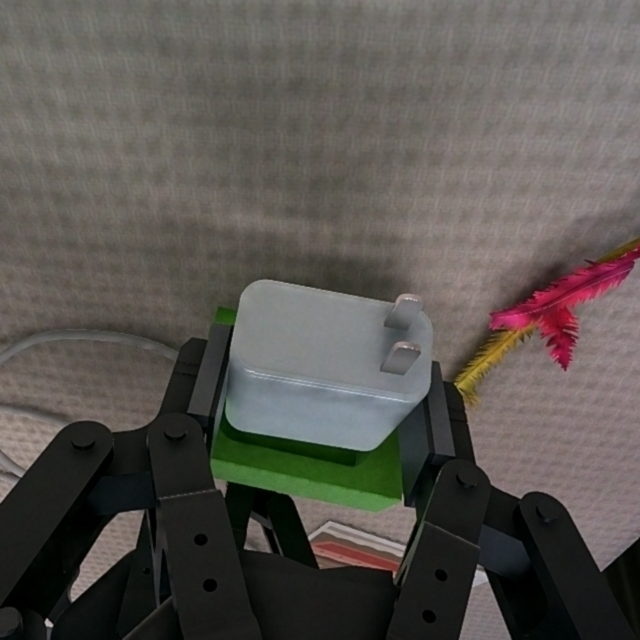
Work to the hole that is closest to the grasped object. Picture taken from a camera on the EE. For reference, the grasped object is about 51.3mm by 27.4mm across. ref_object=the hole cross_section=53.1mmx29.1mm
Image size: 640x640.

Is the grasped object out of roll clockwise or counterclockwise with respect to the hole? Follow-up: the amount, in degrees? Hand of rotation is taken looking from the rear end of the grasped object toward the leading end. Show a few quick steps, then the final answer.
Across its leading end, its midline runs from [230, 388] to [384, 414]
Matched to the hole, that would run from [230, 385] to [383, 417]
So it's rolled about 2° counterclockwise
Answer: Counterclockwise, 2°
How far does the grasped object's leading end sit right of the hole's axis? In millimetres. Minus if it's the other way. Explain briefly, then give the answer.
Leading end at [307, 401], hole at [299, 412]
Gap along the axis ≈ 13.3 mm
Pushed straight in, it lands at [299, 412]
Its miss has a component of 0.1 px left
Scale that way ≈ 2.86 px/mm
Offset = 0.1 / 2.86 = 0.0 mm
Answer: 0.0
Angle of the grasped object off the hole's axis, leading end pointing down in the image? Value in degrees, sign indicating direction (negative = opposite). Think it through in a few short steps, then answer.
Leading end at [307, 401]
50 mm back along its center line: [334, 340]
If it were straight, that would be at [348, 345]
The difference has a component of 4.2 px up in the image
At about 3.62 px/mm, that's 4.2 / 3.62 = 1.2 mm
Its rear end leans asin(1.2 / 50) = 1° that way, so its leading end points down in the image
Answer: 1
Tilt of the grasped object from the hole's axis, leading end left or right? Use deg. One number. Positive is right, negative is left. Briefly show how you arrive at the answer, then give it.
Leading end at [307, 401]
50 mm back along its center line: [334, 340]
If it were straight, that would be at [348, 345]
The difference has a component of 13.2 px left
At about 3.8 px/mm, that's 13.2 / 3.8 = 3.5 mm
Its rear end leans asin(3.5 / 50) = 4° that way, so its leading end points right
Answer: 4
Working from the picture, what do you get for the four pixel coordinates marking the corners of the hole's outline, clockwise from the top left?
[233, 355], [378, 390], [367, 470], [214, 436]
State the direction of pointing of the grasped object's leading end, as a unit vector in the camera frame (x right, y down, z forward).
[-0.16, 0.43, 0.89]
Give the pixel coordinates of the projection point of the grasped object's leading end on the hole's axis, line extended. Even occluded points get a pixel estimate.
[307, 401]
